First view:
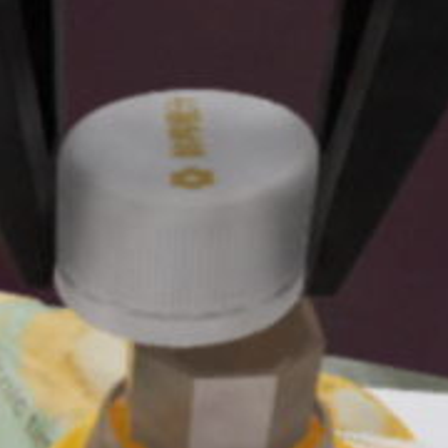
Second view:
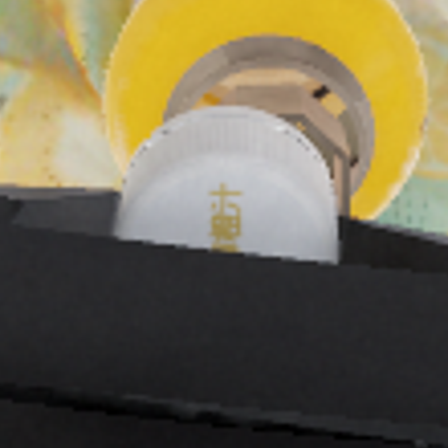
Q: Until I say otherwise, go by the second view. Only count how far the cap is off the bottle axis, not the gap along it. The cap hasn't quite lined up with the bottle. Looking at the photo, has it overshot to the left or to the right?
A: It has overshot to the left.
